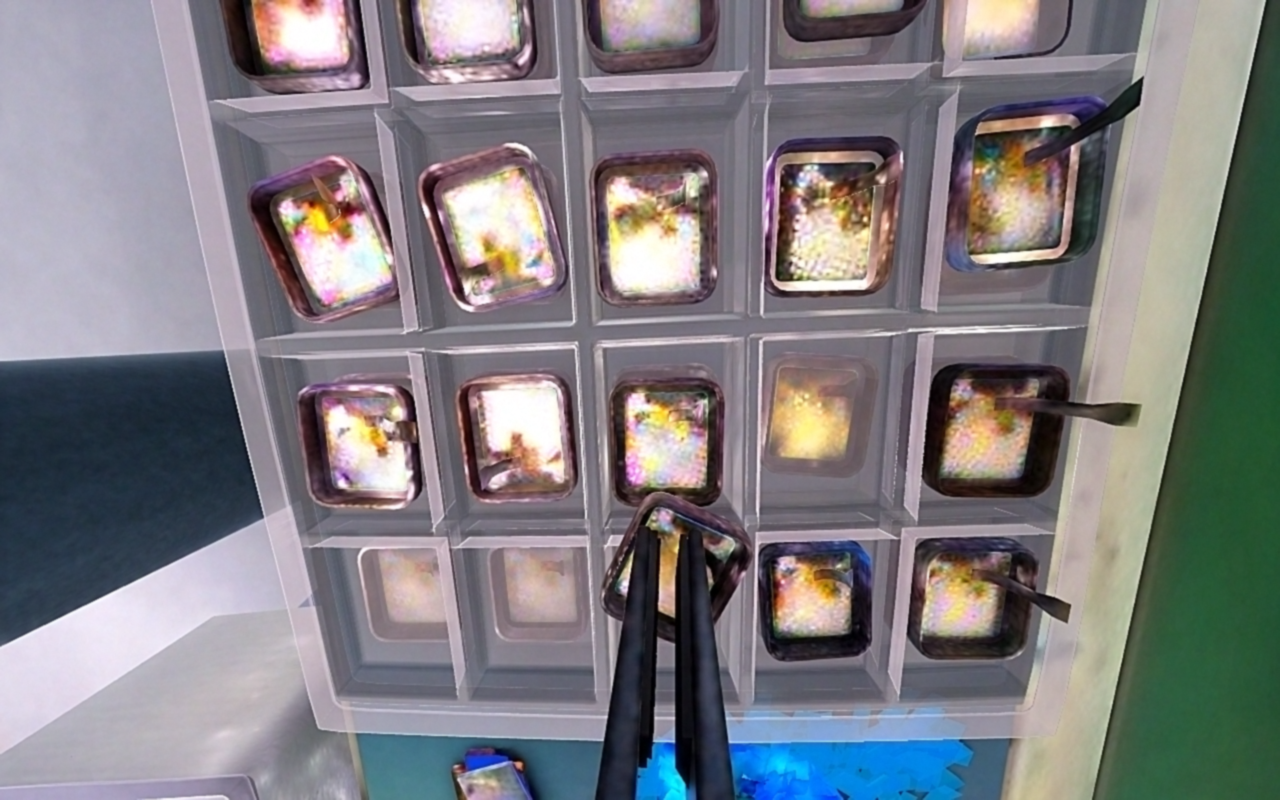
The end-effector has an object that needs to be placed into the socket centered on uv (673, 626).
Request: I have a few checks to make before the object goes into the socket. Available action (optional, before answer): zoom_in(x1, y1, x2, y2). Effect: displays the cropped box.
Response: zoom_in(470, 260, 950, 740)
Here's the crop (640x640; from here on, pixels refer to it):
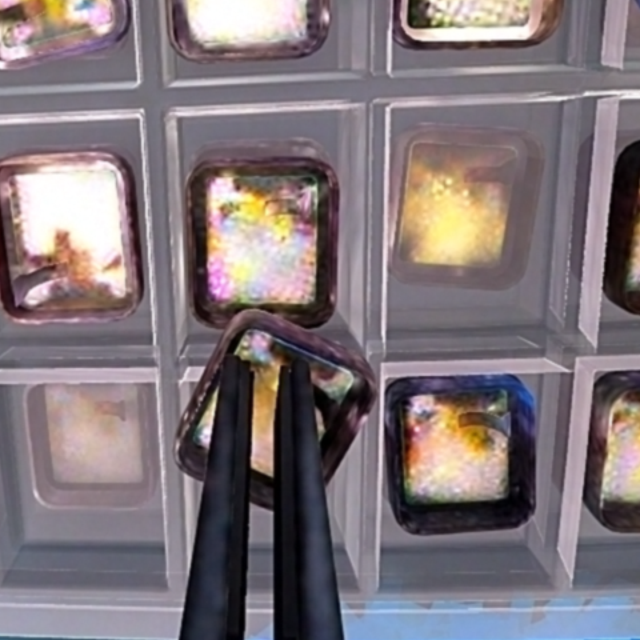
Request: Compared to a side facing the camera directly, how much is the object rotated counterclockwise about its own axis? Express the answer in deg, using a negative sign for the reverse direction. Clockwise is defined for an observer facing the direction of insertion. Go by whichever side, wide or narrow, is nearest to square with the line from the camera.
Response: -27.4
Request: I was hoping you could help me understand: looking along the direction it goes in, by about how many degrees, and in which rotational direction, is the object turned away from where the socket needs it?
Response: 25.8° clockwise
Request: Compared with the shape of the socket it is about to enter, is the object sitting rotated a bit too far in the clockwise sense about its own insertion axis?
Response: Yes
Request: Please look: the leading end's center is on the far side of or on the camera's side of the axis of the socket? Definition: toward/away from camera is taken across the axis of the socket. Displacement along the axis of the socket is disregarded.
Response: Camera's side
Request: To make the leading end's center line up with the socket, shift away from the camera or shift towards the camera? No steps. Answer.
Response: Away
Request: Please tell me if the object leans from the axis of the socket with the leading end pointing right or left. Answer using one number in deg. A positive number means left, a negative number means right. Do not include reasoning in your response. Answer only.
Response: -1.2
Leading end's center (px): [271, 402]
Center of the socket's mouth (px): [271, 489]
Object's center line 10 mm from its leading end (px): [272, 426]
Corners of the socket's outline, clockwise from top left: [176, 379], [366, 378], [360, 592], [186, 589]
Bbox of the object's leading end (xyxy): [169, 297, 380, 499]
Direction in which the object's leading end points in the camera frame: [0.06, -0.19, 0.98]
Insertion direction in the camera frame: [0.04, -0.18, 0.98]
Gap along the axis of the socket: 2.4 mm
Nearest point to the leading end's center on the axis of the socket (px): [272, 495]
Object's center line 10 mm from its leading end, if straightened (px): [273, 426]
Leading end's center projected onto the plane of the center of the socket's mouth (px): [271, 396]
